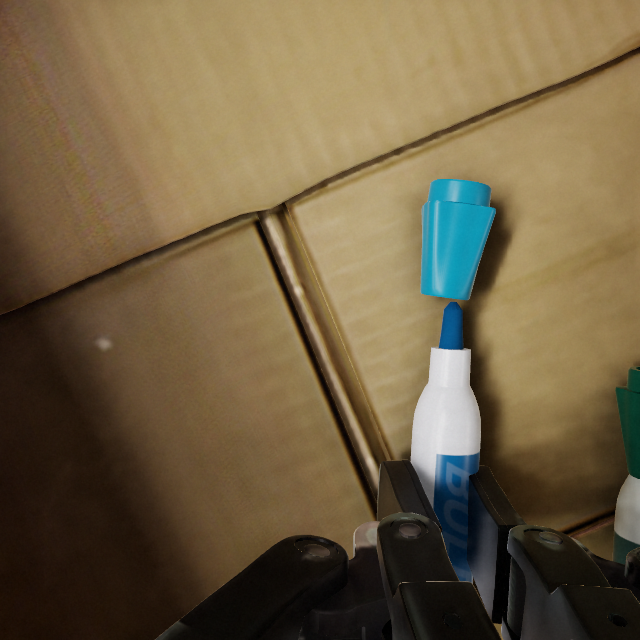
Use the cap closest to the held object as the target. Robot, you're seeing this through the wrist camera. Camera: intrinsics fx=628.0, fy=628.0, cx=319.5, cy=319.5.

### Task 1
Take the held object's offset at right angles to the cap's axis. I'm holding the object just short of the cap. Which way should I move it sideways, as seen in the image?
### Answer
Left.

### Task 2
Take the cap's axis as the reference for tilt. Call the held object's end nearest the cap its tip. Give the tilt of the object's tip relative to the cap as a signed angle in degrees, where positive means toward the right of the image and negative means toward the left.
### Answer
-5°
